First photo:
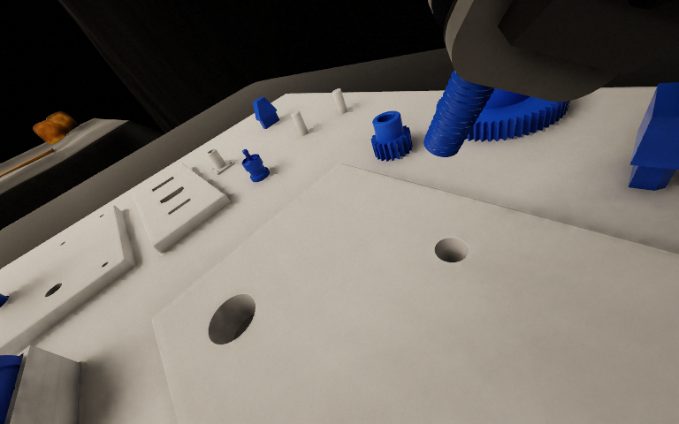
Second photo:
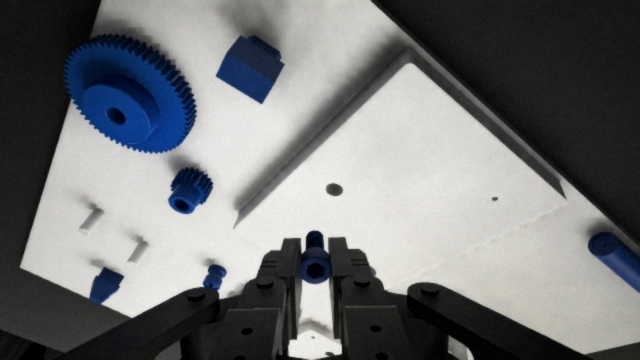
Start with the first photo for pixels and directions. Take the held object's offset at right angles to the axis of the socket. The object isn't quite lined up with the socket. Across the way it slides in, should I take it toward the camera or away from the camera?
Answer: toward
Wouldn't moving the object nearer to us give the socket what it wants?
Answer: Yes
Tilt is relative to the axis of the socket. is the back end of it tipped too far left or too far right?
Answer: right
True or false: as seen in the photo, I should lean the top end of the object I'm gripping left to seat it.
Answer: True
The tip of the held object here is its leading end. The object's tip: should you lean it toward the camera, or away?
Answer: toward
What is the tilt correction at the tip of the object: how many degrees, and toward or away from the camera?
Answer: 9.0° toward the camera
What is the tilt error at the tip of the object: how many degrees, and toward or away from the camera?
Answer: 9.0° away from the camera
